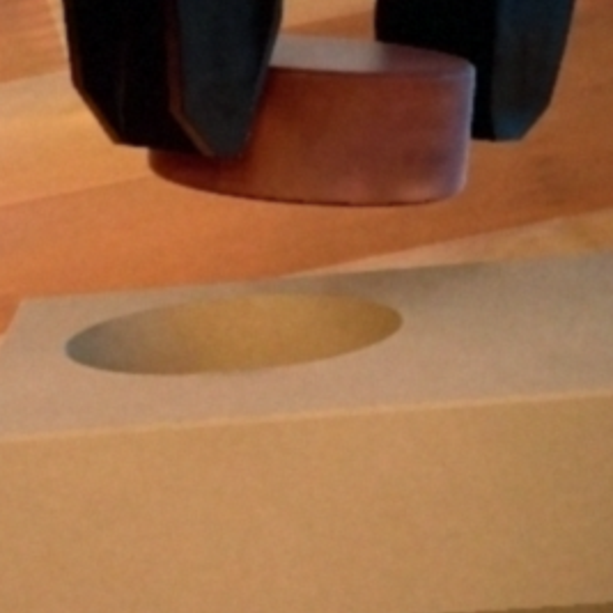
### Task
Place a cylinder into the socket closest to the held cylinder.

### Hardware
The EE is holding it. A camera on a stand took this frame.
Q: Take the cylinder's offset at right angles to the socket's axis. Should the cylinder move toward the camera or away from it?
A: toward
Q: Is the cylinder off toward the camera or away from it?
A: away
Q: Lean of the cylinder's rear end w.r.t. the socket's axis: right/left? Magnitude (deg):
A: 9° right
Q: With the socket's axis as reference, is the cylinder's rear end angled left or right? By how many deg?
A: 9° right
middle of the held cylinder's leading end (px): (304, 179)
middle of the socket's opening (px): (232, 332)
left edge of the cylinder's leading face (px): (146, 169)
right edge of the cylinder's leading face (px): (463, 190)
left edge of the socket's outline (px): (64, 346)
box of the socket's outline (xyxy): [64, 294, 402, 375]
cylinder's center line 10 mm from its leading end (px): (310, 102)
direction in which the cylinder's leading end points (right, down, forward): [-0.06, 0.97, 0.23]
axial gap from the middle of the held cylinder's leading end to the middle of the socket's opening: 16.8 mm
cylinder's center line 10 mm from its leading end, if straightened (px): (298, 102)
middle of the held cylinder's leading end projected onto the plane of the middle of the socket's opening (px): (315, 306)
